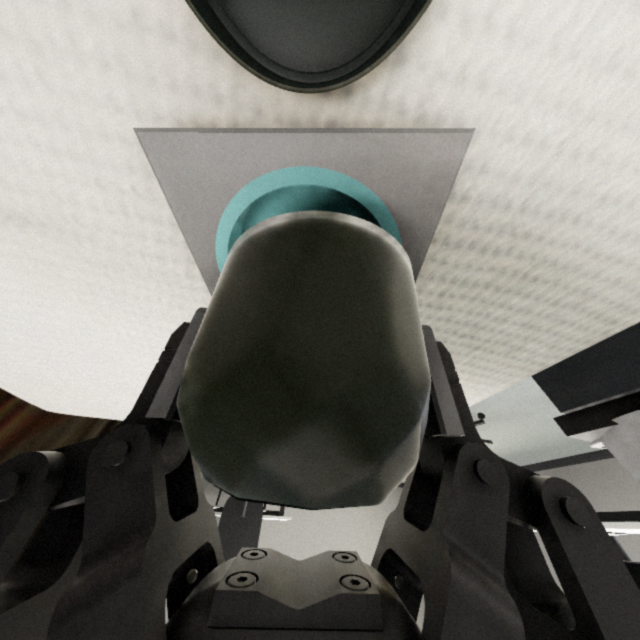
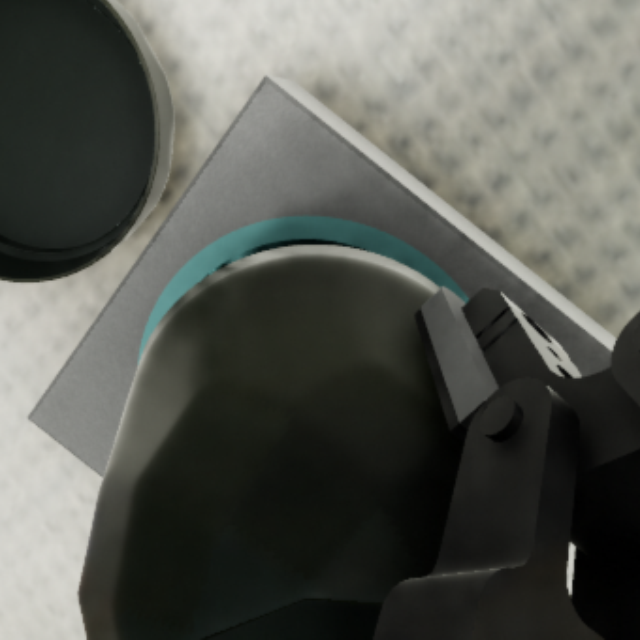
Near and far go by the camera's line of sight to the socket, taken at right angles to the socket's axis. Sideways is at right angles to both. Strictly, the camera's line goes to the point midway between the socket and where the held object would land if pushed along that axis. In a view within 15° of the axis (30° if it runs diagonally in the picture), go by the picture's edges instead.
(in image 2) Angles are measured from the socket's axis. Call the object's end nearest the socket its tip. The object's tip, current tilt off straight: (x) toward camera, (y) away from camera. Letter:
x
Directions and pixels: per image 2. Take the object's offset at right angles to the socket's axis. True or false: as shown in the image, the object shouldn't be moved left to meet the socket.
False
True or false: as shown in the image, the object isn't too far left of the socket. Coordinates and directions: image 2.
True
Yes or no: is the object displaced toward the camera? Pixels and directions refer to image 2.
Yes
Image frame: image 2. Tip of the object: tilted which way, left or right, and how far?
15° to the left
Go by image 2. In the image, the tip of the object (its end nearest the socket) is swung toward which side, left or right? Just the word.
left
